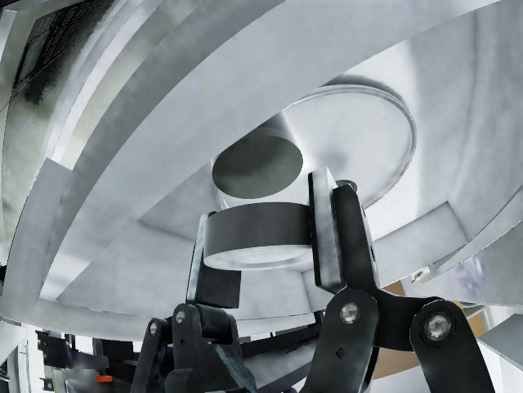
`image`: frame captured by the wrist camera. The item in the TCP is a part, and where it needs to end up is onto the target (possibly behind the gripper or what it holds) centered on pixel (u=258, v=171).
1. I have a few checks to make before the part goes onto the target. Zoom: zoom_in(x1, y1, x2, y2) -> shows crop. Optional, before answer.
zoom_in(120, 60, 350, 290)
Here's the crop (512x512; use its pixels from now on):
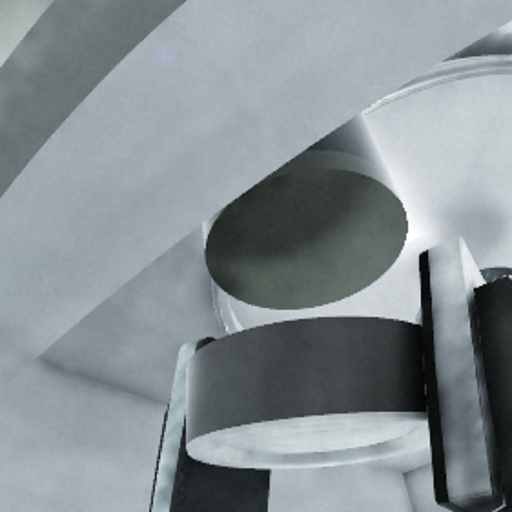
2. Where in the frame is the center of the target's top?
(308, 249)
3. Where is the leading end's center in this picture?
(317, 369)
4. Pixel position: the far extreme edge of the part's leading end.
(328, 399)
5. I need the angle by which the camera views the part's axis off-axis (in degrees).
72.1 degrees
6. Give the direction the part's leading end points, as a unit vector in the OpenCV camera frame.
[-0.08, -0.90, 0.43]
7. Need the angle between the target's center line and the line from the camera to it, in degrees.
49.4 degrees
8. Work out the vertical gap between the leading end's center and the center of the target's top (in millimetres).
28.1 mm
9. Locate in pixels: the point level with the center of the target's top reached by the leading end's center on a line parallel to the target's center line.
(289, 238)
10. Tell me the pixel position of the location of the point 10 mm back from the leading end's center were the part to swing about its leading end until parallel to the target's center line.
(330, 427)
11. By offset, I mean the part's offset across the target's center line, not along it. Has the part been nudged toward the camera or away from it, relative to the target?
Toward it
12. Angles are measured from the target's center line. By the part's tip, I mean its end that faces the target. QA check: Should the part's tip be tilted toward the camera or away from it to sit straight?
The tip should be tilted 9.1° away from the camera.
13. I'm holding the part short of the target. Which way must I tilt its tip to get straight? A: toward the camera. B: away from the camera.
B
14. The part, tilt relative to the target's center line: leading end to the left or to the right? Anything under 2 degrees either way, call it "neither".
right
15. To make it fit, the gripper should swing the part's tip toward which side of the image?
Left
